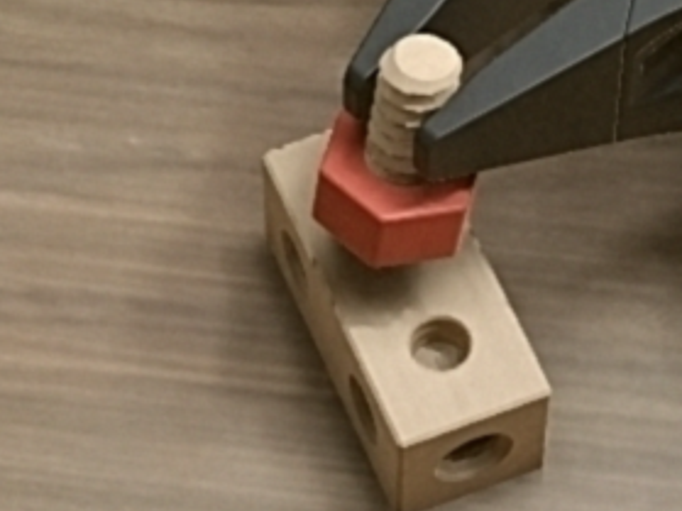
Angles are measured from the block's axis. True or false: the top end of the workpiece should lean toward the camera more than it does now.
True
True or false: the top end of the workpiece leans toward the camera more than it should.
False
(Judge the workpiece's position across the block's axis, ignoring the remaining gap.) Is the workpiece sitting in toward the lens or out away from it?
out
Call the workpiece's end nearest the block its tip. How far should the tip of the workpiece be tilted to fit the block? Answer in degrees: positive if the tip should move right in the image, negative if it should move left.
+7°
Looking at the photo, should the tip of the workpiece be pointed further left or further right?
It should be pointed further right.
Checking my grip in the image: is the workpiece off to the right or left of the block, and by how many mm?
Left, 1.9 mm
